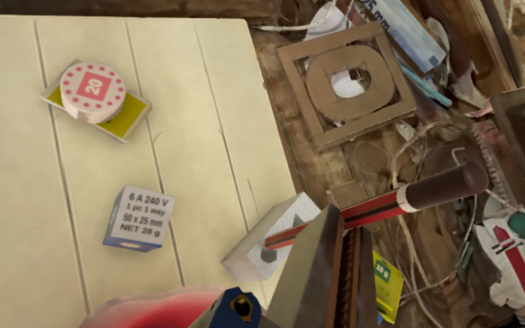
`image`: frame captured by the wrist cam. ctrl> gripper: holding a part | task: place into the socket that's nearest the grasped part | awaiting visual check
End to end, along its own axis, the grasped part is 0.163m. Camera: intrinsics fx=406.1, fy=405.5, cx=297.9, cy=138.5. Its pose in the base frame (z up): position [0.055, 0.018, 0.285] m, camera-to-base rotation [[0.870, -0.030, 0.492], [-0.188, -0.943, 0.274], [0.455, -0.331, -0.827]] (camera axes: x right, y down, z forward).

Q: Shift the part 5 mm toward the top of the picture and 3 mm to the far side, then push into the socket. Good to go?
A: No. That move goes the wrong way. Tilt the part's tail end 4° to the far side, pivoting on its leading end. Move the part 5 mm toward the bottom of the picture and 3 mm to the far side. Then slide it straight in.

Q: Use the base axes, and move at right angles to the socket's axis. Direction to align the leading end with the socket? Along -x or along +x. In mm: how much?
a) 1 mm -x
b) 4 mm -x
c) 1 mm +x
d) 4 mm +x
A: d

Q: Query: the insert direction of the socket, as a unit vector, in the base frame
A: [0.00, 0.00, -1.00]

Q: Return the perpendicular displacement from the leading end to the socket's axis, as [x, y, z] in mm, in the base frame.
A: [3.7, -5.2, 0.0]
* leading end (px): [262, 245]
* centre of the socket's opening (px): [269, 253]
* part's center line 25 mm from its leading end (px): [277, 240]
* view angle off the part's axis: 19°
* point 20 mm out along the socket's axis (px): [283, 250]
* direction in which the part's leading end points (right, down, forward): [-0.39, 0.33, 0.86]
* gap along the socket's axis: 1 mm
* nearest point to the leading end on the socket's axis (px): [269, 253]
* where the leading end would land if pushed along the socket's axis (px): [261, 245]
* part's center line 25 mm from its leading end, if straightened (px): [280, 240]
